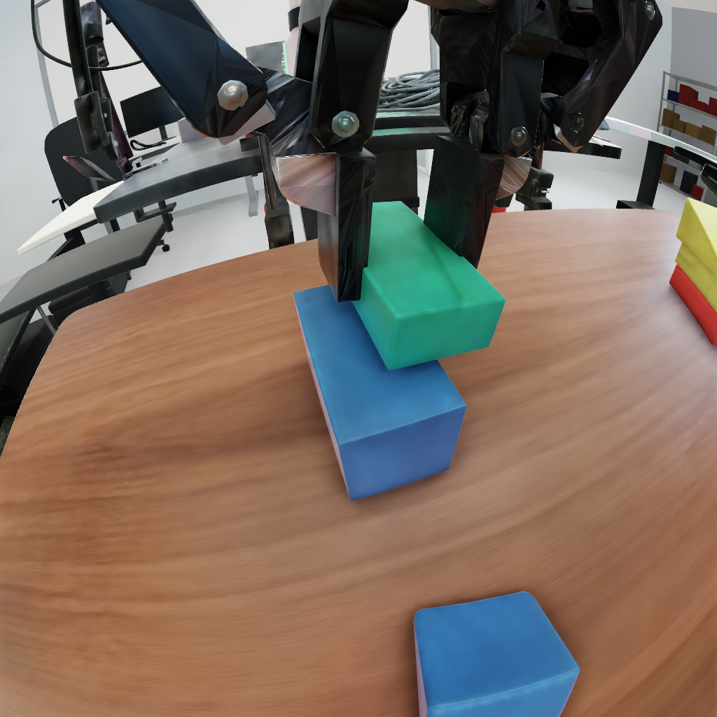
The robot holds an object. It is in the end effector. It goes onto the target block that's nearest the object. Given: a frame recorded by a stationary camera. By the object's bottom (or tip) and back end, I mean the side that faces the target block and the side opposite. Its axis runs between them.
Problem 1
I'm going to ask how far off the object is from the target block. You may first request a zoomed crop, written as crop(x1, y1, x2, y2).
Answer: crop(270, 210, 610, 550)
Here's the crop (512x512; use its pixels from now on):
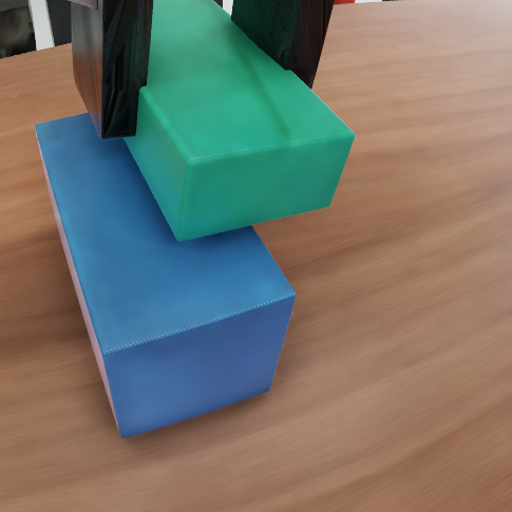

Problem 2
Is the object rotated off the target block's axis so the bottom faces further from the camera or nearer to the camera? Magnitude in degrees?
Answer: further, 2 degrees

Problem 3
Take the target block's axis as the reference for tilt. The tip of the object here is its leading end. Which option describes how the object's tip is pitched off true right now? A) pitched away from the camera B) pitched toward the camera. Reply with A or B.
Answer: A
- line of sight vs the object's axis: 56 degrees

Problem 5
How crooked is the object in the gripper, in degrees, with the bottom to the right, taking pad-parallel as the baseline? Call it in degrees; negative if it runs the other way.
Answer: 0
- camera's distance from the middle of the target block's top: 9.1 cm

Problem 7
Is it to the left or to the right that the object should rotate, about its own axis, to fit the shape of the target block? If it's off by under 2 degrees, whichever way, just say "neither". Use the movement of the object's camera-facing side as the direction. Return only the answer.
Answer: neither
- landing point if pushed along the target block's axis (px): (186,135)
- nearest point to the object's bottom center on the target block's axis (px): (138,172)

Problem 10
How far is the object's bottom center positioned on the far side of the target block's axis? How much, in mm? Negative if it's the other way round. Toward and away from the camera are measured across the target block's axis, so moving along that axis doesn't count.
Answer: 16.5

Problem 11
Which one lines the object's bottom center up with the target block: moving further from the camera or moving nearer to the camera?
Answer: nearer

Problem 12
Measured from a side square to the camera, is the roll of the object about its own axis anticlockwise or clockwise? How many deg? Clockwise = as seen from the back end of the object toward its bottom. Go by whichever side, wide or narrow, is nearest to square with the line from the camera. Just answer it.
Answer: anticlockwise, 26 degrees
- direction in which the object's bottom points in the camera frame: [-0.03, 0.70, 0.71]
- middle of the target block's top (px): (140,191)
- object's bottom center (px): (186,117)

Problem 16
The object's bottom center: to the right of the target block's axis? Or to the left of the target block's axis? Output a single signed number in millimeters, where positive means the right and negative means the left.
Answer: 8.9
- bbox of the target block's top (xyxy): [32, 94, 301, 357]
